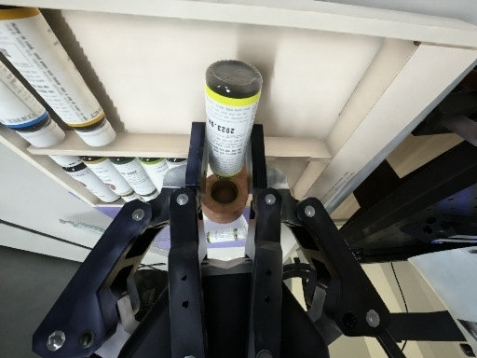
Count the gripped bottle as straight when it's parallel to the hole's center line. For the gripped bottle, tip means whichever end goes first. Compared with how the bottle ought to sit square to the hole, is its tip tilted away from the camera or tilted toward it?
Away from the camera
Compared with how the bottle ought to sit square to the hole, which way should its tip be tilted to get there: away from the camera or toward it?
Toward it
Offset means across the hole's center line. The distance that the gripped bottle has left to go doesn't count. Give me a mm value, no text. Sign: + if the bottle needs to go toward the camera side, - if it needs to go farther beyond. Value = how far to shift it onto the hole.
-3.8
